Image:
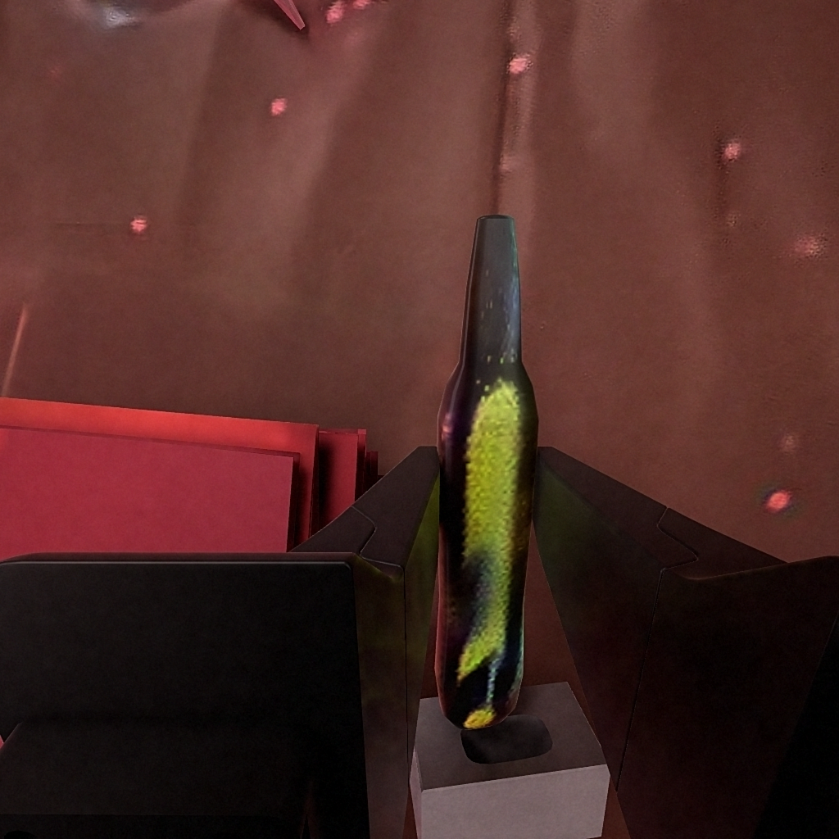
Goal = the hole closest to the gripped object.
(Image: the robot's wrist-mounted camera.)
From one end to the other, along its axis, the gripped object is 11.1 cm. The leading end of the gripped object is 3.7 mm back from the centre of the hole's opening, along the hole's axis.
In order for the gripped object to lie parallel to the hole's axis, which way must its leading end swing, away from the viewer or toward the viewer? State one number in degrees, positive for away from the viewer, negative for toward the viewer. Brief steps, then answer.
If it were straight, the gripped object would be seen about 43° from end-on
It's seen about 41° from end-on
Its rear end leans 43 - 41 = 2° toward the viewer, so its leading end points away from the viewer
Answer: -2
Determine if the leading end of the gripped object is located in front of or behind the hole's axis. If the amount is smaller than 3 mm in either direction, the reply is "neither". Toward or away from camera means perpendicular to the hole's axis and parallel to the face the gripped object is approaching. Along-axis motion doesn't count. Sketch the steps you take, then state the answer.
Leading end at (476, 721), hole at (506, 738)
Gap along the axis ≈ 3.7 mm
Pushed straight in, it lands at (476, 733)
Its miss has a component of 0.8 px away from the viewer
Scale that way ≈ 3.6 px/mm
Offset = 0.8 / 3.6 = 0.2 mm
Answer: neither
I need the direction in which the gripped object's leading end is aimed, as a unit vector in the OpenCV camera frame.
[0.01, 0.93, 0.36]
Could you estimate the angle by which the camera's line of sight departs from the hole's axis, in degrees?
42 degrees
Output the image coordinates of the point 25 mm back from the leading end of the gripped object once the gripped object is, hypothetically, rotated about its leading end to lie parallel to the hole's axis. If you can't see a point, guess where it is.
(480, 632)
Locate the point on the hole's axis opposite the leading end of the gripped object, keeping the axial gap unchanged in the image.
(506, 726)
